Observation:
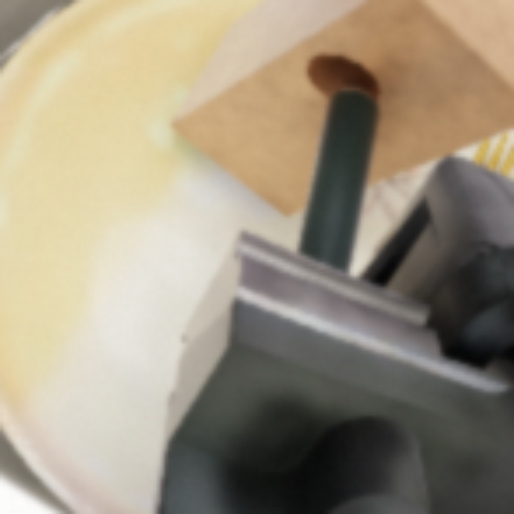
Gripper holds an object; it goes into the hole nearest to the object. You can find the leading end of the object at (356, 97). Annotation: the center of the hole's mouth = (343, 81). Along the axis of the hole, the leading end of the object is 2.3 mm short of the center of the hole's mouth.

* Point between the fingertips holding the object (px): (281, 389)
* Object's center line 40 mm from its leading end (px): (328, 237)
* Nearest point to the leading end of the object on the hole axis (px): (340, 87)
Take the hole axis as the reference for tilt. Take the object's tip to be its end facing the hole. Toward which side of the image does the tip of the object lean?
Left
